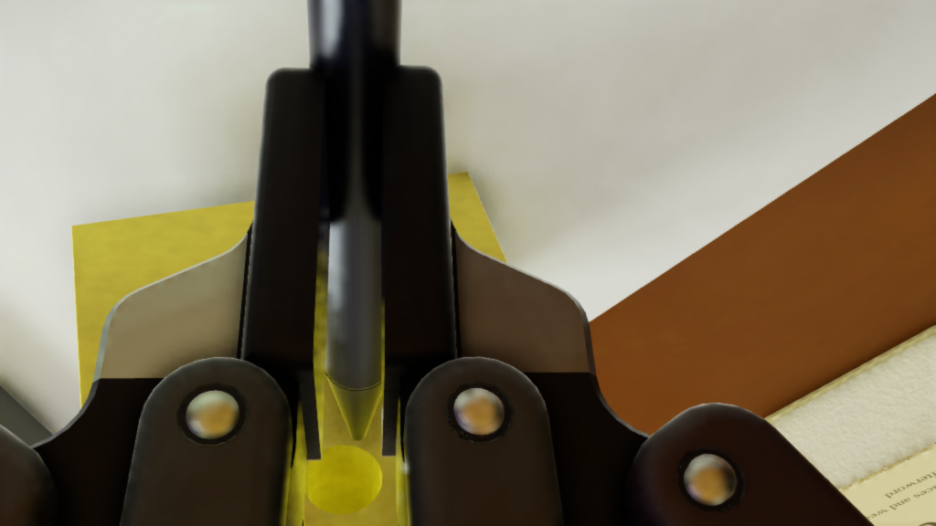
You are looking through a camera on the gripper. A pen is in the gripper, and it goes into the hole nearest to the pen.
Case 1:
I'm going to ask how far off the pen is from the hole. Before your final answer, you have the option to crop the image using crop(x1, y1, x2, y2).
crop(250, 236, 540, 526)
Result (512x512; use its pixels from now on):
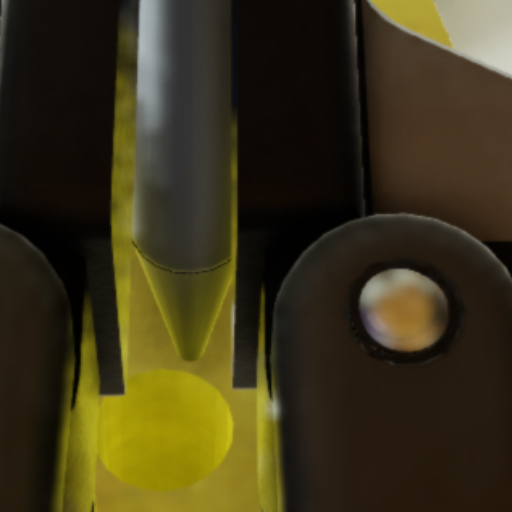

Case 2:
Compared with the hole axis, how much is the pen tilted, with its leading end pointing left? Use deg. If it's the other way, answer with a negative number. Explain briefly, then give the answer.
Leading end at (190, 350)
30 mm back along its center line: (188, 142)
If it were straight, that would be at (193, 139)
The difference has a component of 4.2 px left
At about 12.69 px/mm, that's 4.2 / 12.69 = 0.3 mm
Its tail end leans asin(0.3 / 30) = 1° that way, so its leading end points right
So: -1

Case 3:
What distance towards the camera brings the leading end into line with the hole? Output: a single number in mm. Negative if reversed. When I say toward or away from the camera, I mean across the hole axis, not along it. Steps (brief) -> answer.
Leading end at (190, 350), hole at (163, 428)
Gap along the axis ≈ 3.3 mm
Pushed straight in, it lands at (190, 370)
Its miss has a component of 57.9 px farther from the camera
Scale that way ≈ 9.41 px/mm
Offset = 57.9 / 9.41 = 6.2 mm
So: 6.2

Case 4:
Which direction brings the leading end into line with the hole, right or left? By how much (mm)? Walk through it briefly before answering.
Leading end at (190, 350), hole at (163, 428)
Gap along the axis ≈ 3.3 mm
Pushed straight in, it lands at (190, 370)
Its miss has a component of 27.1 px right
Scale that way ≈ 11.01 px/mm
Offset = 27.1 / 11.01 = 2.5 mm
So: left, 2.5 mm

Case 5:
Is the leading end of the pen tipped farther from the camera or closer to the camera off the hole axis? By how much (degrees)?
farther, 1°

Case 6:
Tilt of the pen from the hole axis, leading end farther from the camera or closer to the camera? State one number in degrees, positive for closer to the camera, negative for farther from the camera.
-1
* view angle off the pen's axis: 33°
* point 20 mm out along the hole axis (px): (162, 300)
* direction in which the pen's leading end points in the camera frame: [-0.07, 0.68, 0.73]
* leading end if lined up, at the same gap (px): (163, 409)
